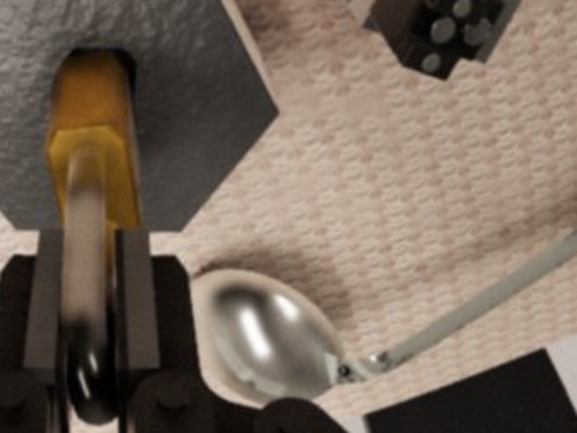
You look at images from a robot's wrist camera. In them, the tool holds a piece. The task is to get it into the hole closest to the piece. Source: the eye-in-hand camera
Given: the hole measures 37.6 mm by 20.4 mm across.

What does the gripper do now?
Twist the piece 9 degrees clockwise, as seen from its back end. Shift the piece 1.5 mm farther from the camera. Then slide it straight in.
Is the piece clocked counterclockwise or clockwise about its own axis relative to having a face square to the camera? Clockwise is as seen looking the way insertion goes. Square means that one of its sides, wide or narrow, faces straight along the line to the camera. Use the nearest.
Counterclockwise
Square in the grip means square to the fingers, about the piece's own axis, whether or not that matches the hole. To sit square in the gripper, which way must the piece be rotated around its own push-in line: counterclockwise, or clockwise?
It must be rotated clockwise, by 8 degrees.
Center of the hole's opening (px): (98, 111)
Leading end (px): (97, 114)
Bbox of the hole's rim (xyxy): [58, 47, 139, 170]
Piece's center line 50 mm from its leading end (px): (94, 248)
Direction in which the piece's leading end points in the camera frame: [-0.07, -0.57, 0.82]
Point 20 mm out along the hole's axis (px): (97, 156)
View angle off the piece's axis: 33 degrees
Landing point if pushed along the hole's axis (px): (97, 106)
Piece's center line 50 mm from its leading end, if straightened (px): (92, 245)
